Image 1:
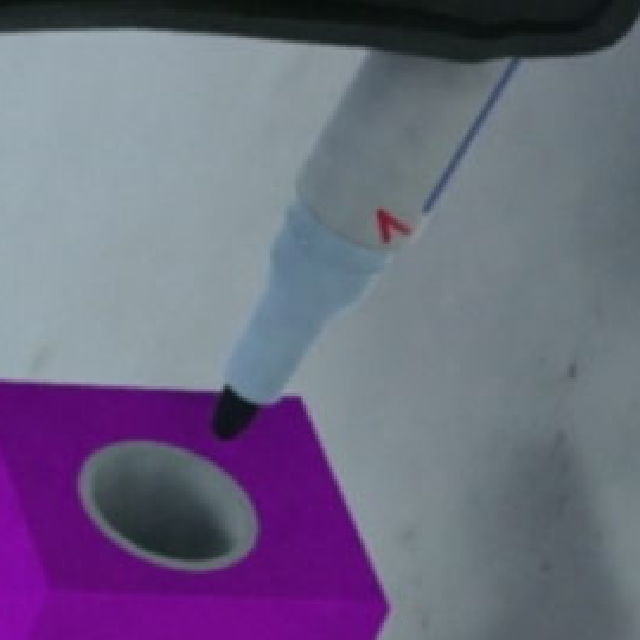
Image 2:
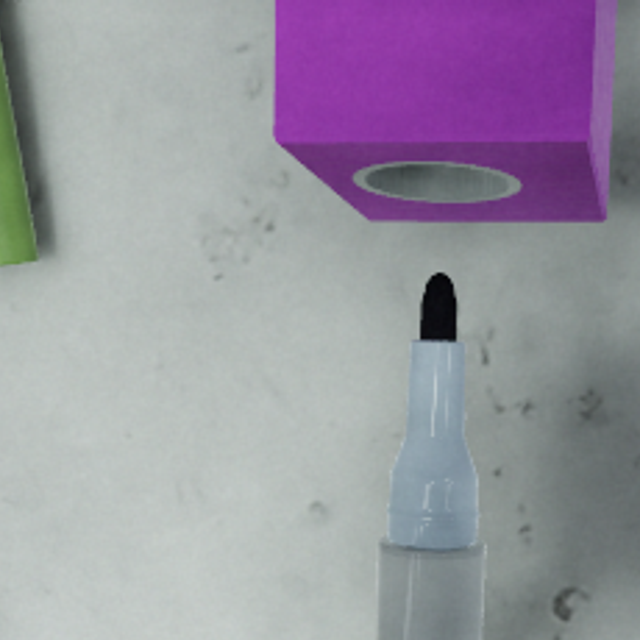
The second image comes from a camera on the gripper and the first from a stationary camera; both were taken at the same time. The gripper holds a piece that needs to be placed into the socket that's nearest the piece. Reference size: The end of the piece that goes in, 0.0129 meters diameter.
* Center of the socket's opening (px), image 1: (168, 504)
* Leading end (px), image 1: (219, 436)
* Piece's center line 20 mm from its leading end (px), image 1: (305, 290)
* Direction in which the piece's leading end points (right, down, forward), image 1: [-0.42, 0.72, 0.55]
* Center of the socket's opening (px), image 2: (437, 183)
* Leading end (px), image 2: (440, 272)
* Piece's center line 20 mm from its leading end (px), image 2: (434, 449)
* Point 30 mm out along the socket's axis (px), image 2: (429, 456)
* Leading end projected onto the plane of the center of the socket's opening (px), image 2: (442, 188)
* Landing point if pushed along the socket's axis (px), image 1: (190, 504)

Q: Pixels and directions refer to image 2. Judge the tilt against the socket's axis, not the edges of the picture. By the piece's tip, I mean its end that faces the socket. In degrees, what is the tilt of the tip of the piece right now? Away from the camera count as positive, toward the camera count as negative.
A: -7°

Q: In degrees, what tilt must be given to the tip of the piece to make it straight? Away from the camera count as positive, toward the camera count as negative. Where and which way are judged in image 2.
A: +7°

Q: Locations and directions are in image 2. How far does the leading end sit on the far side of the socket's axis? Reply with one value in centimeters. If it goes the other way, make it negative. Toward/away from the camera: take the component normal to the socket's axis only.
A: 0.23

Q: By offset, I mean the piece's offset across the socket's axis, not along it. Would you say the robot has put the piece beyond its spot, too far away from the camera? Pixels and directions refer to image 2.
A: Yes

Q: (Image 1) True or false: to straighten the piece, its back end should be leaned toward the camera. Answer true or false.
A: true

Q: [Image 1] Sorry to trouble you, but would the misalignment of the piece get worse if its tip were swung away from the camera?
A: No

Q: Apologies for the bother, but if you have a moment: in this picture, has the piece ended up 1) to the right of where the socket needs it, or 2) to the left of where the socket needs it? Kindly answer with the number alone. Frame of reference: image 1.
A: 1
